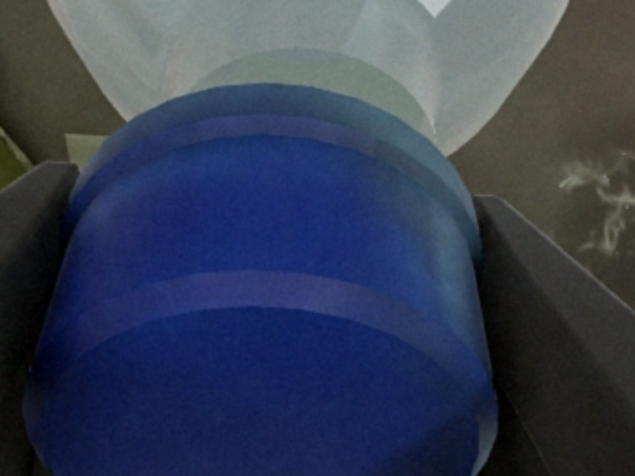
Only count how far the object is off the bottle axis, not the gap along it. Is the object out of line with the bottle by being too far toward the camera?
No
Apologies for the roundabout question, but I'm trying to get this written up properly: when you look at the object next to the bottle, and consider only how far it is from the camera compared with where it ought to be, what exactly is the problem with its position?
It's too far from the camera
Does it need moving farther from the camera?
No.
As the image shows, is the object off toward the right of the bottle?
No
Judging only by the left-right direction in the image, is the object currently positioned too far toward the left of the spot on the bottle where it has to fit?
Yes
